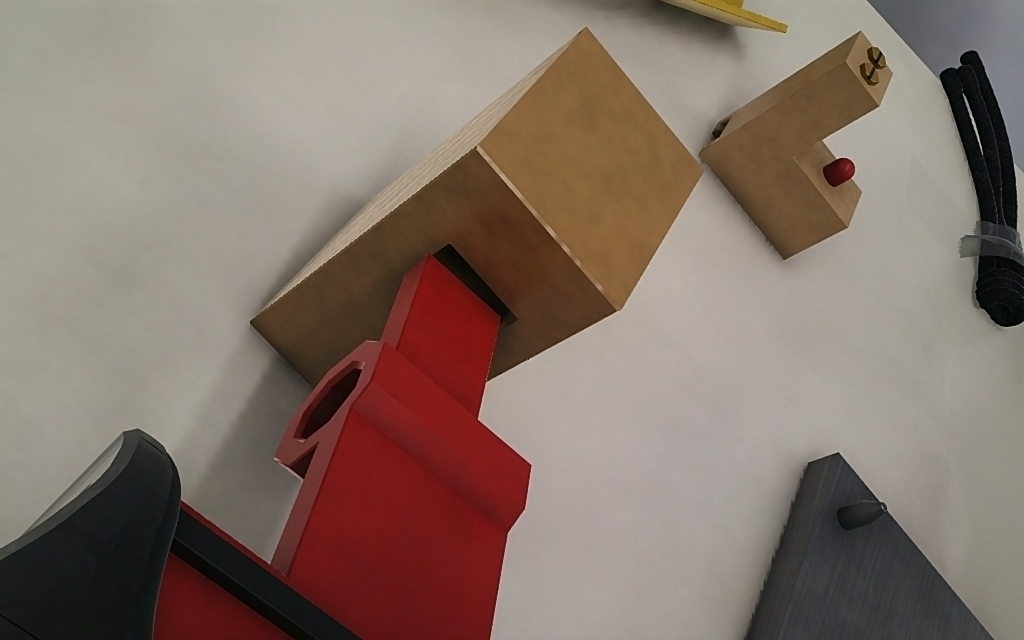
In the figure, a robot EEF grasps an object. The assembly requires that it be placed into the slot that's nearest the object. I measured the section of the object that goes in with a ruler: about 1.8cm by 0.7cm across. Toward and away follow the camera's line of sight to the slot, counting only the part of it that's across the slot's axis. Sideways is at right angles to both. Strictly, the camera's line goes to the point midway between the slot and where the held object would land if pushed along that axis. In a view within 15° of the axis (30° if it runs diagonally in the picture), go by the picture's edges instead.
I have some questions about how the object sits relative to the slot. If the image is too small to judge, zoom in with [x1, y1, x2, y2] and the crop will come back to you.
[200, 90, 660, 550]
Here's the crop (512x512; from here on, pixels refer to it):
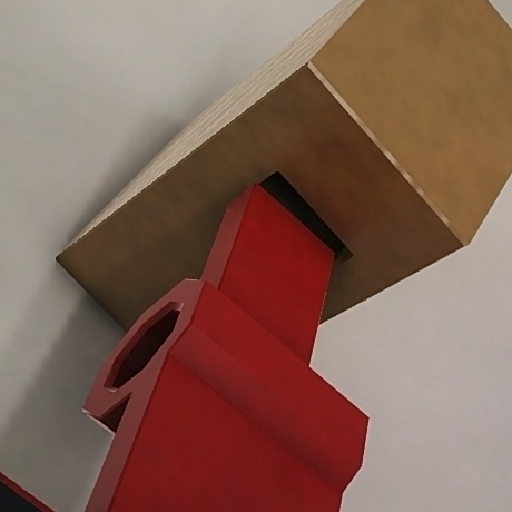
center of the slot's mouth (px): (301, 223)
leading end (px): (281, 229)
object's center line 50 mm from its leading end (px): (220, 436)
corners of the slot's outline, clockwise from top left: (249, 190), (277, 170), (354, 255), (324, 273)
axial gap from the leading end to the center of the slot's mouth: 3.5 mm
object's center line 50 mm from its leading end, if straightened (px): (115, 438)
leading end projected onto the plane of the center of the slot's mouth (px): (291, 217)
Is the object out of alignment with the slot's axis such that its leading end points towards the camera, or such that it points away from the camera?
away
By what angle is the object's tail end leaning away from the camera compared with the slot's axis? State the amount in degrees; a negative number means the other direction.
-14
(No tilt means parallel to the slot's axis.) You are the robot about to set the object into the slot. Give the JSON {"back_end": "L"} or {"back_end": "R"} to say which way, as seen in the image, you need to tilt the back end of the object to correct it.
{"back_end": "L"}
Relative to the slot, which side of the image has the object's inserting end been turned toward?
Left
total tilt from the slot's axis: 18°
